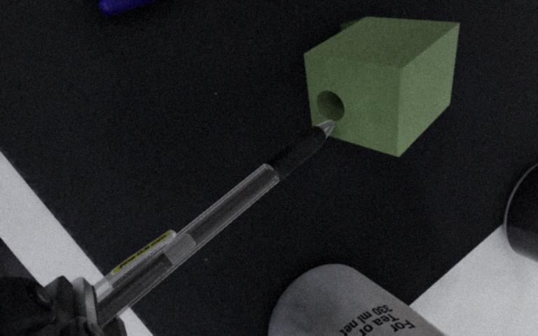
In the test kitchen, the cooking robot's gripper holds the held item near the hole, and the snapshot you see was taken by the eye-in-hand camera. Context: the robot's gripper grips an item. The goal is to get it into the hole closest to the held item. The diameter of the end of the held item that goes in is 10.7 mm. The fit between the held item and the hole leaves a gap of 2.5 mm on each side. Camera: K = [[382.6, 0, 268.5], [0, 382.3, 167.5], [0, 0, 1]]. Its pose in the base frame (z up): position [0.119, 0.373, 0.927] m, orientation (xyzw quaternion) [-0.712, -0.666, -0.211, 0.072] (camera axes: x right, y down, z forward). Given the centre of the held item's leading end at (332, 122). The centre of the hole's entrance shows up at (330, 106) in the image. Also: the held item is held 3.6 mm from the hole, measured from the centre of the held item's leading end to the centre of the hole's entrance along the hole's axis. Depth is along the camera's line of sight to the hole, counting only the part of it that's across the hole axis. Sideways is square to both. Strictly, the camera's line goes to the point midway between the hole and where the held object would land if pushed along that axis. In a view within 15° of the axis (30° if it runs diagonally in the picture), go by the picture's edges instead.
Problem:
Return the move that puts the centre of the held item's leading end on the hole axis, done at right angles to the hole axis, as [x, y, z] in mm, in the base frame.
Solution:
[-6.2, -3.0, -0.8]
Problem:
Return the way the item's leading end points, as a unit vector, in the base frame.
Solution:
[-0.47, 0.87, -0.17]
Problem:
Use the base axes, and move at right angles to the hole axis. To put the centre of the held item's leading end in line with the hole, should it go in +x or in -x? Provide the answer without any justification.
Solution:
-x
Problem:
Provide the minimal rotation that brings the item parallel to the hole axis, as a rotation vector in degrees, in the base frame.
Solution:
[-6, -4, -4]
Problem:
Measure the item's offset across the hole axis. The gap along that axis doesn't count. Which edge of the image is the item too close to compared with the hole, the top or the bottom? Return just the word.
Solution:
bottom
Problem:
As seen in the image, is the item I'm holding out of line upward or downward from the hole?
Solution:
downward
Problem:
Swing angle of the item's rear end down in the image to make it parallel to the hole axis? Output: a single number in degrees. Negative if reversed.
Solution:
-1
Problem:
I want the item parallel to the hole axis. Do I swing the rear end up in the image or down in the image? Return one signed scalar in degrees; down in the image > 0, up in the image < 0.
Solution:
-1
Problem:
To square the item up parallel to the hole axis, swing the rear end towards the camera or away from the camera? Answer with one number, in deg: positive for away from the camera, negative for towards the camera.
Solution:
-9
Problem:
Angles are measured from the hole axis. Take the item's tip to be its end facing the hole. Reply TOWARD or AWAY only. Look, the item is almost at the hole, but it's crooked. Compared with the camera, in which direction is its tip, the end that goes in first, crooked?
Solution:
TOWARD
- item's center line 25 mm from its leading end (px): (295, 152)
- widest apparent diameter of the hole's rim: 33 px
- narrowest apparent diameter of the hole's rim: 24 px
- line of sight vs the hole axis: 45°
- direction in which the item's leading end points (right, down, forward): [0.72, -0.58, 0.39]
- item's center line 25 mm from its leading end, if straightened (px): (298, 149)
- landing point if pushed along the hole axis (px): (336, 119)
